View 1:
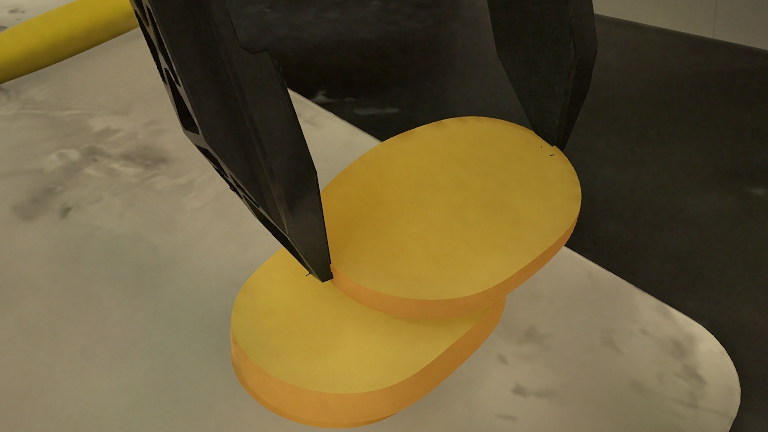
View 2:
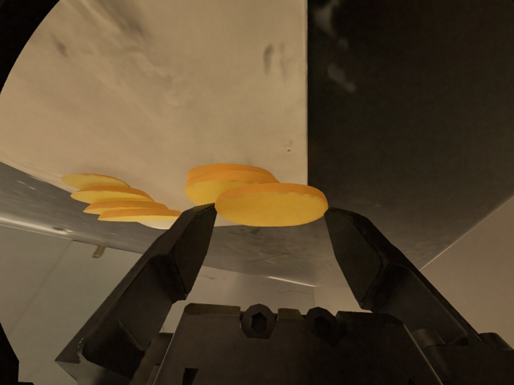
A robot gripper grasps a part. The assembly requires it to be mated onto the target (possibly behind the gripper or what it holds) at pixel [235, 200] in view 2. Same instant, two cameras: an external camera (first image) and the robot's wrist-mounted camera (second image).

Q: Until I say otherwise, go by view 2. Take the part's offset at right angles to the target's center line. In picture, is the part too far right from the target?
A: Yes

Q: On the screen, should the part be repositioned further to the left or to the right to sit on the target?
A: It should be repositioned further to the left.

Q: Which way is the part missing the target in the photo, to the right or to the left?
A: It's missing it to the right.

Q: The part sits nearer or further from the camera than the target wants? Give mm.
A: Nearer, 5.6 mm.
